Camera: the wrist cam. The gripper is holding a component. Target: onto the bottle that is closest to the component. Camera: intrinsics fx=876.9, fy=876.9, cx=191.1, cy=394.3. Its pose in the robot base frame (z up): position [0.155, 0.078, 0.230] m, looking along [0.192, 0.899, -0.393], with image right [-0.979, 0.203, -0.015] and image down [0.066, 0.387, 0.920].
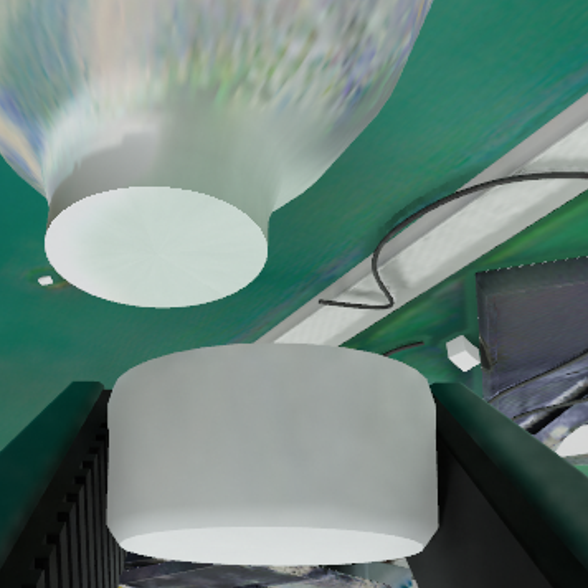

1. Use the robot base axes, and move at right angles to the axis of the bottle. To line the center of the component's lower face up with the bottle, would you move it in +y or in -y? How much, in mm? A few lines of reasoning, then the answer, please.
Move right ≈ -14.0 mm, along [-0.98, 0.19, 0.00]
Move away from the camera ≈ 10.7 mm, along [0.19, 0.98, 0.00]
y: -14.0 × 0.19 + 10.7 × 0.98 = 7.8 mm
Answer: +y, 7.8 mm

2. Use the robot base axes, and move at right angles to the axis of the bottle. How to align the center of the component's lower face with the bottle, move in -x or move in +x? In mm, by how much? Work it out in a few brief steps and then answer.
Move right ≈ -14.0 mm, along [-0.98, 0.19, 0.00]
Move away from the camera ≈ 10.7 mm, along [0.19, 0.98, 0.00]
x: -14.0 × -0.98 + 10.7 × 0.19 = 15.8 mm
Answer: +x, 15.8 mm

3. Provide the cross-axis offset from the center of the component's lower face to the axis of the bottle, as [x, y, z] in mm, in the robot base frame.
[15.7, 7.8, 0.0]

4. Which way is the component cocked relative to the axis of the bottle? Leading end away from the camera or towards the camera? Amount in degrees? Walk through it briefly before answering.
If it were straight, the component would be seen about 67° from end-on
It's seen about 73° from end-on
Its back end leans 73 - 67 = 6° away from the camera, so its leading end points towards the camera
Answer: towards, 6°

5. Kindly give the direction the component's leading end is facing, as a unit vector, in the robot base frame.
[-0.03, -0.10, -0.99]

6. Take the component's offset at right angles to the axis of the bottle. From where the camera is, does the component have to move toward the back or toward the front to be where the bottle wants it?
back

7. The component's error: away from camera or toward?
Toward the camera.

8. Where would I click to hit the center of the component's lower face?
(268, 397)

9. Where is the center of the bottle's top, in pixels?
(156, 254)

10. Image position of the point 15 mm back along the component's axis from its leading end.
(269, 530)

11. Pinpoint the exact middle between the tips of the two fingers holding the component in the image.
(264, 465)

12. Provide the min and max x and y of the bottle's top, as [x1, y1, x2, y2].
[44, 186, 266, 307]

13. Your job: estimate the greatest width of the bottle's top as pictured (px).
222 px

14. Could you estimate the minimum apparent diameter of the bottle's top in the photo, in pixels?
120 px

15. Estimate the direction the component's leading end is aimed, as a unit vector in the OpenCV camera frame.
[0.02, -0.96, 0.29]

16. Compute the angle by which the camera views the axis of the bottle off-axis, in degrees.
58°

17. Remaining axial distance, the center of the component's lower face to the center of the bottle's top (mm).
25.5 mm

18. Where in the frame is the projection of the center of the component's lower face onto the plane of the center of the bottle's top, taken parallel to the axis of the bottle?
(264, 208)

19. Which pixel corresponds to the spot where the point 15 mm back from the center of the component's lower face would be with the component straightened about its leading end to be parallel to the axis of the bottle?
(271, 527)

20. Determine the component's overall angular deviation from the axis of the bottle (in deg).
6°
